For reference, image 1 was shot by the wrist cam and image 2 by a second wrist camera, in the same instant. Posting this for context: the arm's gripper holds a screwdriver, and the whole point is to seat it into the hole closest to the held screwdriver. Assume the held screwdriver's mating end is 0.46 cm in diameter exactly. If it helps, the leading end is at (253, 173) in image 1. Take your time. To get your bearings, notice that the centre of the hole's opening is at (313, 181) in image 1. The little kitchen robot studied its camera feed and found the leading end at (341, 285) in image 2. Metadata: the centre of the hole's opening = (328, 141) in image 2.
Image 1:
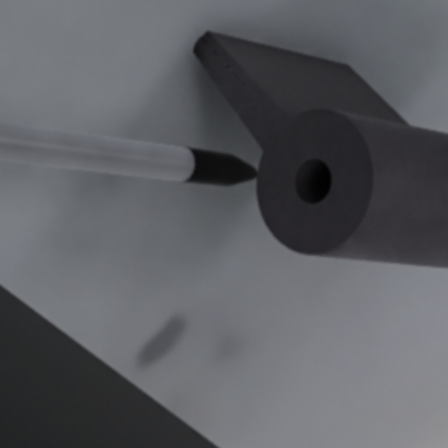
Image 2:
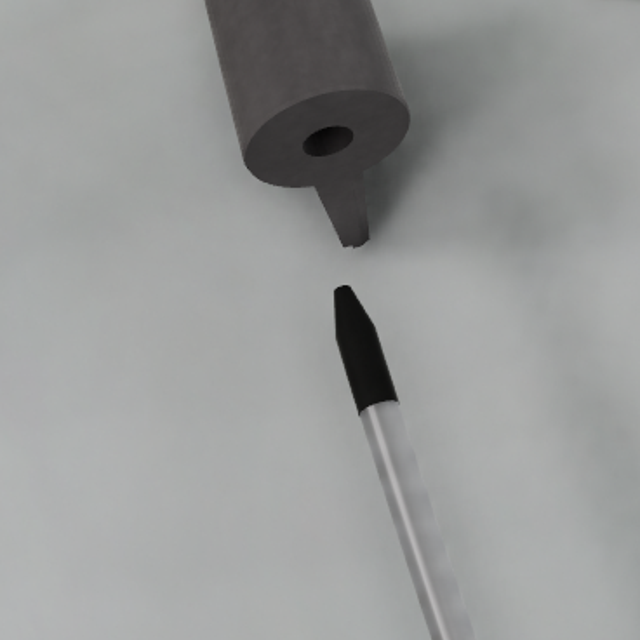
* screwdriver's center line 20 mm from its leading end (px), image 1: (155, 160)
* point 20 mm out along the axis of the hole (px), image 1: (226, 168)
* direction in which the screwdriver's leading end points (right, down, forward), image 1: [0.65, 0.10, 0.75]
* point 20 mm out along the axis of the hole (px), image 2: (371, 282)
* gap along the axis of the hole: 2.14 cm
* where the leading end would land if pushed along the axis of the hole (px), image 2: (295, 129)
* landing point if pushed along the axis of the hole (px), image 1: (346, 187)
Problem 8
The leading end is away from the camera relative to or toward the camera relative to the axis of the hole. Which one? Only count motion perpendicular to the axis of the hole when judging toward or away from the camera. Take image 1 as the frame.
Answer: toward
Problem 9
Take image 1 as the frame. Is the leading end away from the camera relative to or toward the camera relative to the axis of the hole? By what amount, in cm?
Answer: toward, 0.60 cm
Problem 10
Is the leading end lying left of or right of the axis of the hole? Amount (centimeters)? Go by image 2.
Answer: left, 0.35 cm
